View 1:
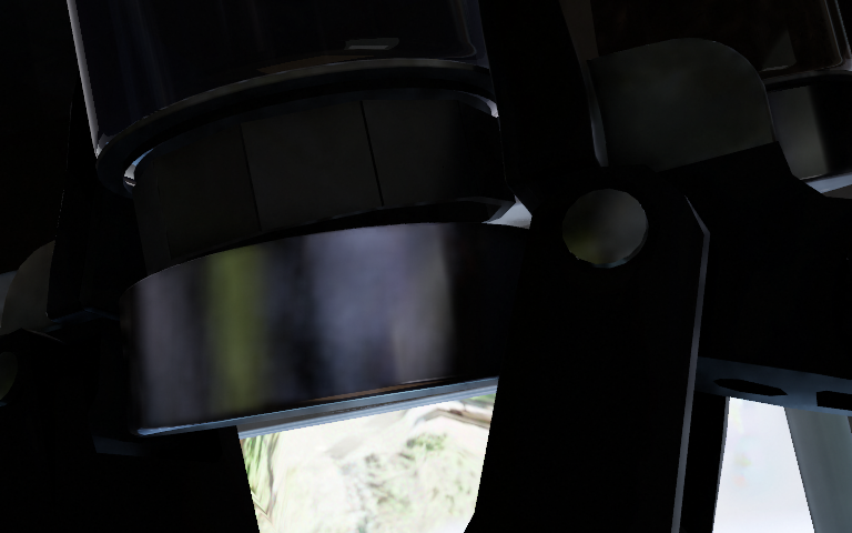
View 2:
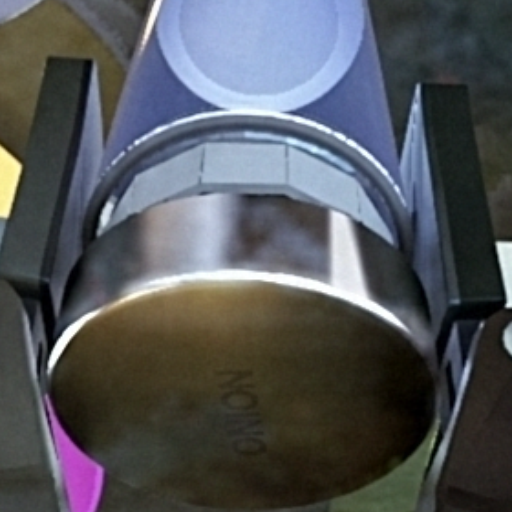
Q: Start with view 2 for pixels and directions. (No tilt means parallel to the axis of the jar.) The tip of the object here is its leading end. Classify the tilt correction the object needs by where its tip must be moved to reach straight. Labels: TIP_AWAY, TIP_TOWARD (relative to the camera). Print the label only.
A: TIP_AWAY

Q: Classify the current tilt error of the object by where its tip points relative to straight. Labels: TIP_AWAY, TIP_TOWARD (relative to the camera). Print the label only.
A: TIP_TOWARD

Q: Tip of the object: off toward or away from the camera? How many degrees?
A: Toward, 7°
